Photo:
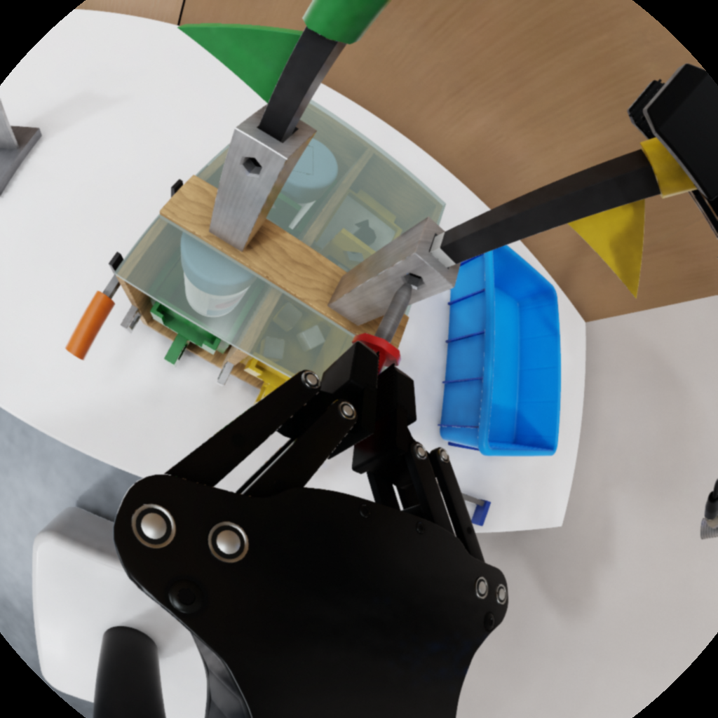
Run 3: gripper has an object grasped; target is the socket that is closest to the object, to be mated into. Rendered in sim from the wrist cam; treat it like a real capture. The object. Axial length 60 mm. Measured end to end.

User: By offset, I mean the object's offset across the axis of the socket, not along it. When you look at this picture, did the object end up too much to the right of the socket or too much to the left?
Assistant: left

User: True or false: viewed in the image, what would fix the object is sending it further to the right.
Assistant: True

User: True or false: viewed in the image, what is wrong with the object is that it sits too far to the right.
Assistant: False

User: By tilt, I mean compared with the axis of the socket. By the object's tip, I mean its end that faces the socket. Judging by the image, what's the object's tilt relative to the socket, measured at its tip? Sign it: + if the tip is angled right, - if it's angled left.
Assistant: 4°
